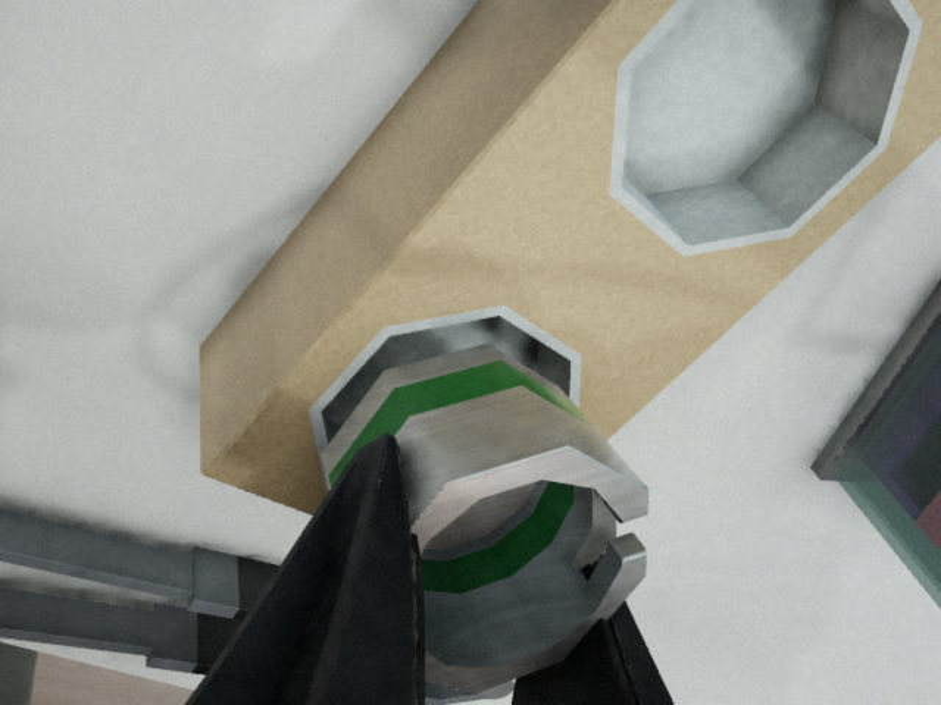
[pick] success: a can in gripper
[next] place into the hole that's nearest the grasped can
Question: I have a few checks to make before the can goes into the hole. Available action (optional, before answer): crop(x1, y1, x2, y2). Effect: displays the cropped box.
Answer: crop(200, 185, 720, 705)
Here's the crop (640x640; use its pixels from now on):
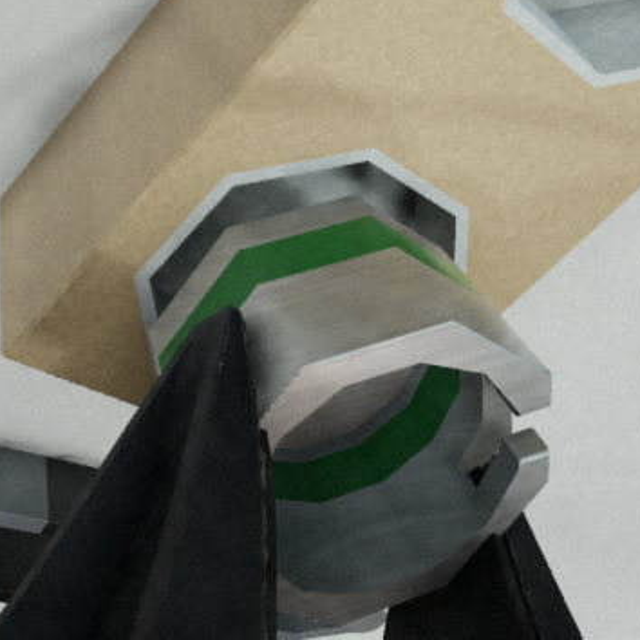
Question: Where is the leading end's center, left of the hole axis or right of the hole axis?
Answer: Left
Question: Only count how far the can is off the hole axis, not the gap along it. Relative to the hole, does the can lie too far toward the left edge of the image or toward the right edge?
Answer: It lies too far toward the left edge.
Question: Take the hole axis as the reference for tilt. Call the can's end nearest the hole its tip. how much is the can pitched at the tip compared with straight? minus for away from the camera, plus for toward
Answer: -7°
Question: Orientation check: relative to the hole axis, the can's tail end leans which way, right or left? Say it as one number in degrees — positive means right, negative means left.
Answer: 8
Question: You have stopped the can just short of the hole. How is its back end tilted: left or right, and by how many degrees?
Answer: Right, 8°
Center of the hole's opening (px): (310, 293)
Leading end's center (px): (306, 337)
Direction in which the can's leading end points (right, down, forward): [-0.34, -0.46, 0.82]
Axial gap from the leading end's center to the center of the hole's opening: 7 mm
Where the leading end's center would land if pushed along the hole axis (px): (295, 303)
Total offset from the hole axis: 3 mm
